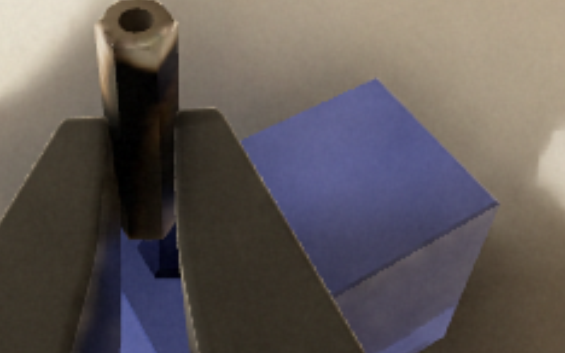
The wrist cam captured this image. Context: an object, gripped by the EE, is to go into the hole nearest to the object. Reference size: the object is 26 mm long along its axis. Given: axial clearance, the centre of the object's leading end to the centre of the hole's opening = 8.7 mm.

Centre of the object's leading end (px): [147, 216]
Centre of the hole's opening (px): [176, 247]
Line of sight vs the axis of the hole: 32°
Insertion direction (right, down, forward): [-0.02, 0.75, 0.66]
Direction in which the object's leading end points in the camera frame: [-0.01, 0.75, 0.66]
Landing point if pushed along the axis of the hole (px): [148, 265]
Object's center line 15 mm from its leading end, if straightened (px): [142, 115]
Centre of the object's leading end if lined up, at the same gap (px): [176, 198]
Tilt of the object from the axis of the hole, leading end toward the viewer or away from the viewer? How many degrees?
0°
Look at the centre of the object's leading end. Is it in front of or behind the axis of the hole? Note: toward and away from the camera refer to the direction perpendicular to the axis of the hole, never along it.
In front
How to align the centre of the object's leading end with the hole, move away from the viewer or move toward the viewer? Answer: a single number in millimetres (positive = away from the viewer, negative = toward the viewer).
2
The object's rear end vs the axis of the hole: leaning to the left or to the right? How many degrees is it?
0°
